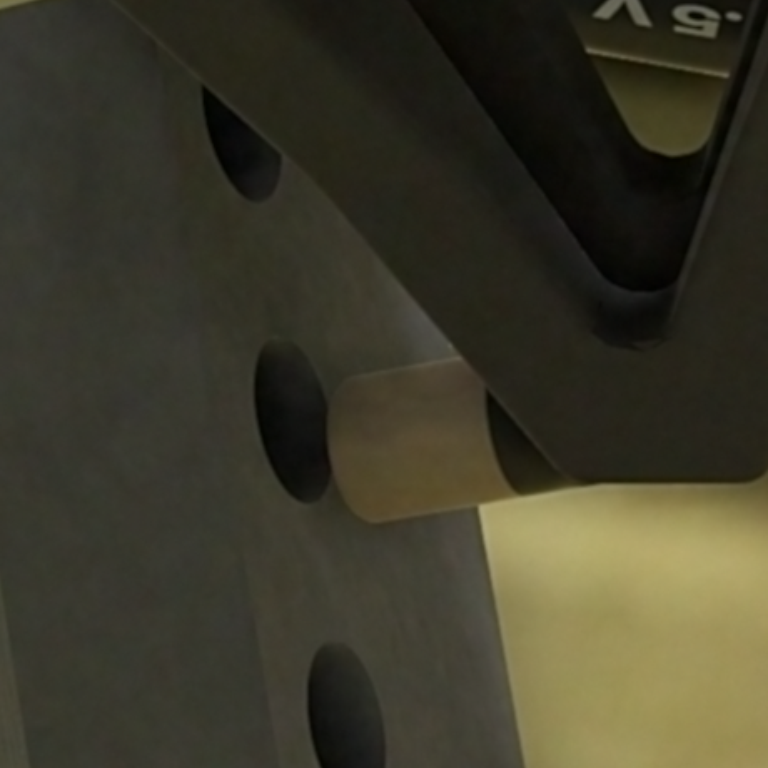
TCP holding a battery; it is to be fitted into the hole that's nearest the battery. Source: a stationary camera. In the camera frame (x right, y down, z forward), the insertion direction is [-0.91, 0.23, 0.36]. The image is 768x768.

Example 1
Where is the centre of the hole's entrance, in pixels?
(294, 420)
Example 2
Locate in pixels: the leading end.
(355, 451)
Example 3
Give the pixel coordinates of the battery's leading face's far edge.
(382, 444)
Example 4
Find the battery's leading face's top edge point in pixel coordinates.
(342, 378)
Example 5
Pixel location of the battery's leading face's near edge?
(327, 457)
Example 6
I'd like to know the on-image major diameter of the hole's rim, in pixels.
172
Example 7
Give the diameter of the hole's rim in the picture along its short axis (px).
73
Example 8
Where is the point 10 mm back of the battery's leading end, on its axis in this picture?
(485, 428)
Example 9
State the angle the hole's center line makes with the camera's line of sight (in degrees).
65
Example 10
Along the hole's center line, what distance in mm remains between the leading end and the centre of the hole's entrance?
3 mm
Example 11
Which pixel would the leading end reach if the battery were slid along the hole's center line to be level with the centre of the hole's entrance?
(314, 459)
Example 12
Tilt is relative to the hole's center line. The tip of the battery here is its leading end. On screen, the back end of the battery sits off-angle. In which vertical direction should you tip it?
Up
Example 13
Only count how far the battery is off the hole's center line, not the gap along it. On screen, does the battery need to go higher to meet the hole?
Yes
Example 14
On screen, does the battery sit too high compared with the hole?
No
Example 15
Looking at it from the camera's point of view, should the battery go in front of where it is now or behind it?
front
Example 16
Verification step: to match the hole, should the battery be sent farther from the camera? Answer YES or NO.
NO
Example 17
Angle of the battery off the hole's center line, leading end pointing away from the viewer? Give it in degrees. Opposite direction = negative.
-2
